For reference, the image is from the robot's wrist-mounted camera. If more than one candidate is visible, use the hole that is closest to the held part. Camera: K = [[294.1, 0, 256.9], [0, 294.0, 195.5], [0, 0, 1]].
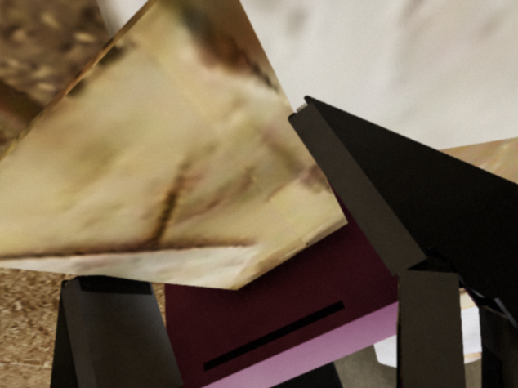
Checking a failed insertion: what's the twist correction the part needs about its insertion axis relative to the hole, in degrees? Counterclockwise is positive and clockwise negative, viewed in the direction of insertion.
-2°
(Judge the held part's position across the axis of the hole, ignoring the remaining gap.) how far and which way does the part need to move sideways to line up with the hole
12.4 mm left
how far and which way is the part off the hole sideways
12.4 mm right
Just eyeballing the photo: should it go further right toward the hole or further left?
It should go further left.
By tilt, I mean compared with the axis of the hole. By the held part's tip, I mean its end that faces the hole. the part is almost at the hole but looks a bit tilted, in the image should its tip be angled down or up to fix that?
its tip should be angled down.
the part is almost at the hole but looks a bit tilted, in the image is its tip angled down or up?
its tip is angled up.
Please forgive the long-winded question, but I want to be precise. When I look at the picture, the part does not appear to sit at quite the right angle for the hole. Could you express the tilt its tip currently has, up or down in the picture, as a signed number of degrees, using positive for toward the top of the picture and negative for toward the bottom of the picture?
+12°
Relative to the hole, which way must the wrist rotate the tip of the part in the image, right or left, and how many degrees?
Left, 2 degrees
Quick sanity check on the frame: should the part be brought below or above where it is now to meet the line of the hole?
Below
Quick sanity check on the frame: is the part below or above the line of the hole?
Above
